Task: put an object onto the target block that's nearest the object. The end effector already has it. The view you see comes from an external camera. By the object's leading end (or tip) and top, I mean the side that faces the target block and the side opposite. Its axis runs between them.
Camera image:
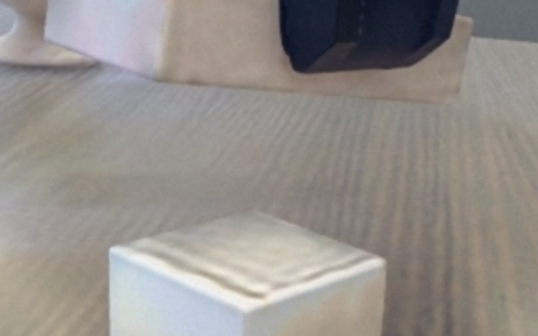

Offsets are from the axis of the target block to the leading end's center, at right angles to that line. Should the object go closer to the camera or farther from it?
Closer

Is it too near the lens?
No

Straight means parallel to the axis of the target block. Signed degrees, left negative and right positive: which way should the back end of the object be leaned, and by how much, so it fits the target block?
-6.8°

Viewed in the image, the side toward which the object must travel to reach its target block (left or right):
Left

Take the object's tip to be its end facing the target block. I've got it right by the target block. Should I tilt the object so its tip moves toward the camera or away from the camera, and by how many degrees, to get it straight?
Tip away from the camera, 5.0°

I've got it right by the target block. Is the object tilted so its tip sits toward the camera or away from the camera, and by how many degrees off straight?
Tip toward the camera, 5.0°
